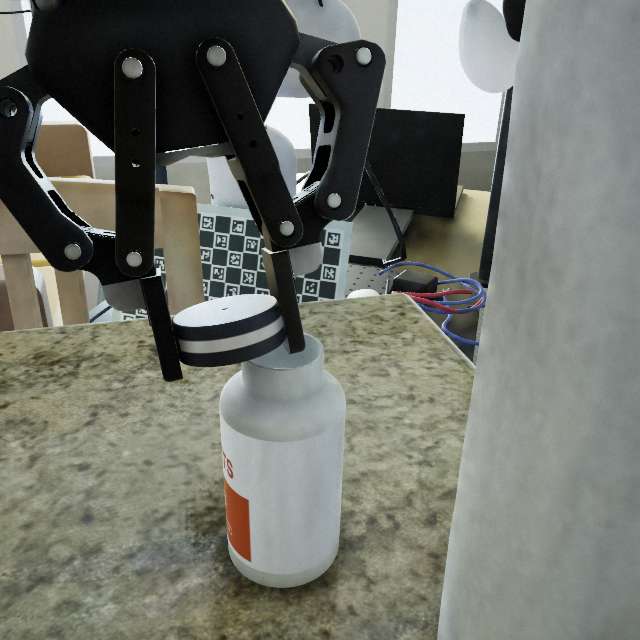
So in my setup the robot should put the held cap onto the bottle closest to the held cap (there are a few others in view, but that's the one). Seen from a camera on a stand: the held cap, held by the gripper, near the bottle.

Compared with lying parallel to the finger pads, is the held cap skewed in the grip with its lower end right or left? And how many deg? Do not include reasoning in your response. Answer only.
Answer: Right, 0.2 deg

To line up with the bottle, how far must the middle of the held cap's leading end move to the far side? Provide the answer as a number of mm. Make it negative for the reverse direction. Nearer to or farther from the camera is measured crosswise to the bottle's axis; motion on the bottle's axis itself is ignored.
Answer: 7

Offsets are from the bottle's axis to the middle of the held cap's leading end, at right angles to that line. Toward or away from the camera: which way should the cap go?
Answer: Away from the camera

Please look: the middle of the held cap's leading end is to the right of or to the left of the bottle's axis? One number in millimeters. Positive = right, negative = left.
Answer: -19

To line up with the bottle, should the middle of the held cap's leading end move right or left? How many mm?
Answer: Right, 19 mm

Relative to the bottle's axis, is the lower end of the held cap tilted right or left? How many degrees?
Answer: Right, 8.9 deg

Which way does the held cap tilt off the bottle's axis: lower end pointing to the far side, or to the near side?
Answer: Near side

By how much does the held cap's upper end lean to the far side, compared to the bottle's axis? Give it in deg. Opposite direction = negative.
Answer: 10.9

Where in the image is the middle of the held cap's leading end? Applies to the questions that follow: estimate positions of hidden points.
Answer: [232, 346]

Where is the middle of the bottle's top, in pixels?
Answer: [282, 348]

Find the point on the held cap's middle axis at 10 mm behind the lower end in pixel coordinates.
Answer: [227, 320]

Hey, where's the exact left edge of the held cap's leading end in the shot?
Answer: [178, 356]

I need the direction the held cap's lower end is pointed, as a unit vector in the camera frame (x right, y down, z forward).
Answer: [0.15, 0.94, 0.29]

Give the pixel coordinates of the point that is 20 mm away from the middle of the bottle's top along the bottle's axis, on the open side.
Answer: [282, 301]

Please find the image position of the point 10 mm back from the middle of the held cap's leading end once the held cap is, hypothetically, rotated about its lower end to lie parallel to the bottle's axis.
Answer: [231, 322]

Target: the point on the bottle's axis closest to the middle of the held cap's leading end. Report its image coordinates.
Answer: [282, 336]

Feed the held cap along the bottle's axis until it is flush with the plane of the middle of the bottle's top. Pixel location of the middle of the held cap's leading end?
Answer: [233, 359]
